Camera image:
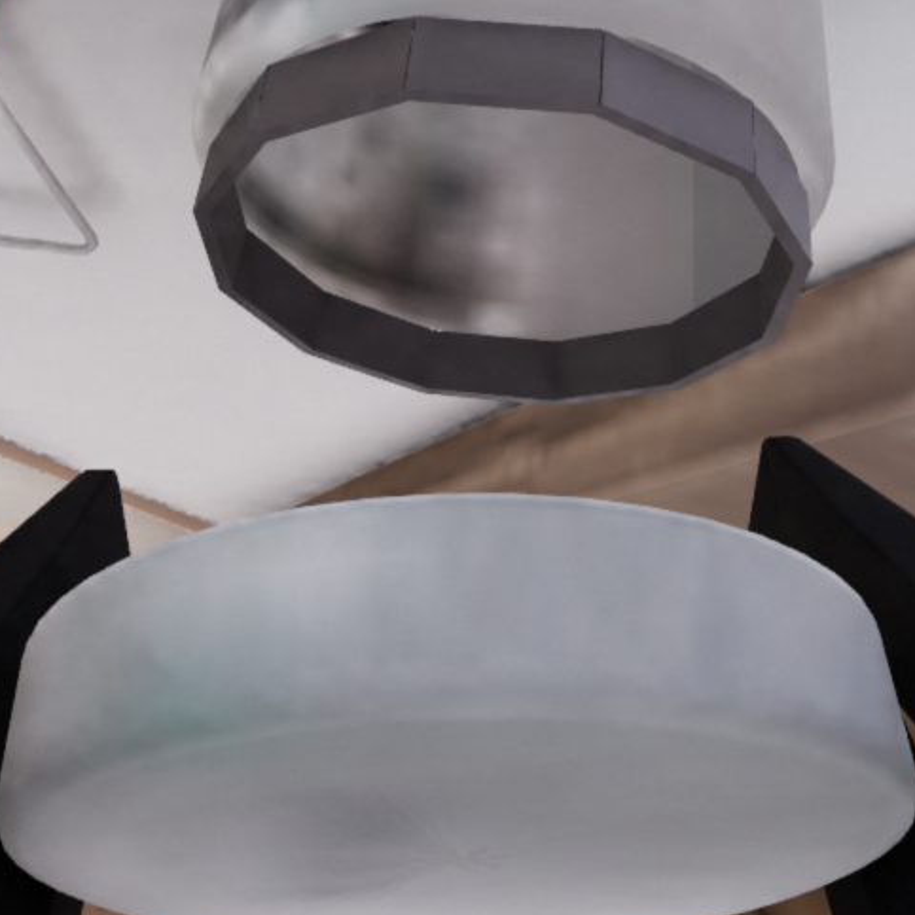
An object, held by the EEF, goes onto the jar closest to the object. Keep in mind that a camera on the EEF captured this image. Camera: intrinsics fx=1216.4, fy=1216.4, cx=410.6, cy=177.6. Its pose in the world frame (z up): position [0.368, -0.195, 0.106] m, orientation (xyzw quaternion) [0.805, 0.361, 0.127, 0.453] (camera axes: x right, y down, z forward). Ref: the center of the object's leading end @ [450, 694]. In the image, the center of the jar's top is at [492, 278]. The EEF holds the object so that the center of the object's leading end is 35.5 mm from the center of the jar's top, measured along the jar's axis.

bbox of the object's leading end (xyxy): [24, 492, 878, 815]
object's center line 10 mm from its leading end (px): [455, 846]
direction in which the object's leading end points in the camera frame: [-0.02, -0.74, 0.68]
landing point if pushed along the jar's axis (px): [491, 274]

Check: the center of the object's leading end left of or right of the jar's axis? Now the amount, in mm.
0.1 mm left

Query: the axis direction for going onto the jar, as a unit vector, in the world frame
[0.00, 0.00, -1.00]

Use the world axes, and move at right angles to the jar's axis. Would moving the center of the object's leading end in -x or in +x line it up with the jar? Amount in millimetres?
0.6 mm +x

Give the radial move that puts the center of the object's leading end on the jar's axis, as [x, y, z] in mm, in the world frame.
[0.6, -0.4, 0.0]

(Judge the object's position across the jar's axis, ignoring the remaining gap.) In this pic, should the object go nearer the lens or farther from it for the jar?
Farther

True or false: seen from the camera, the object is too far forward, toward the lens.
True

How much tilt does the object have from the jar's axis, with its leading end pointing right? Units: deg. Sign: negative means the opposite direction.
-8

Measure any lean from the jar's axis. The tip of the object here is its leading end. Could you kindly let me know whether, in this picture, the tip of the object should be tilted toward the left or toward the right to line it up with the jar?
The tip should be tilted toward the right.

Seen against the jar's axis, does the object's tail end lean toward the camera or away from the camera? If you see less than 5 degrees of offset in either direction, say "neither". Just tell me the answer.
toward

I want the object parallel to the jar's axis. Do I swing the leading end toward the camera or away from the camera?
toward
